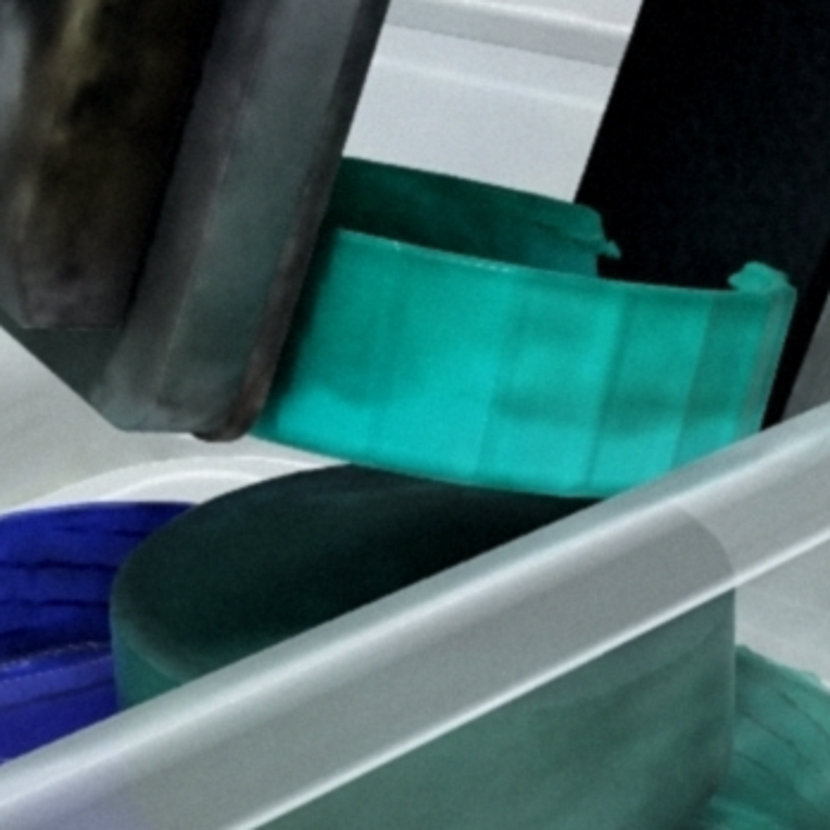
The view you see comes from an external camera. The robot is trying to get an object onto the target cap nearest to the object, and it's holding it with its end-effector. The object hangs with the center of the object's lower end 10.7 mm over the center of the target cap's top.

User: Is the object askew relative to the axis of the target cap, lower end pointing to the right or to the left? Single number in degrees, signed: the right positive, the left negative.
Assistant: -13
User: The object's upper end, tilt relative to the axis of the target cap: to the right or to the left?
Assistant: Right
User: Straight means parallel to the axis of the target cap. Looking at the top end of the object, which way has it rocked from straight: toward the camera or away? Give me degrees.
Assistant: Away from the camera, 10°
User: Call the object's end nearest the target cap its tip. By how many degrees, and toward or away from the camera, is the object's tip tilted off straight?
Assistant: 10 degrees, toward the camera.
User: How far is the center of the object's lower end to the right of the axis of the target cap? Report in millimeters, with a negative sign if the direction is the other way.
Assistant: -0.4
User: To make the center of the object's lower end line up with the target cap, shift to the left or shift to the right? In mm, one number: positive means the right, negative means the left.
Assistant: 0.4
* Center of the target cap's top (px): (424, 574)
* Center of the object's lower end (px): (412, 410)
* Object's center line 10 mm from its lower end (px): (445, 243)
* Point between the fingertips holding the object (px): (404, 386)
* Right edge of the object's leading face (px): (743, 473)
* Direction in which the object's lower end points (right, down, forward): [-0.20, 0.95, 0.22]
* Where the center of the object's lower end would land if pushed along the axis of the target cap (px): (418, 575)
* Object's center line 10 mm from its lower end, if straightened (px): (407, 247)
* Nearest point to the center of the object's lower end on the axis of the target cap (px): (419, 410)
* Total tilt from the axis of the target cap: 16°
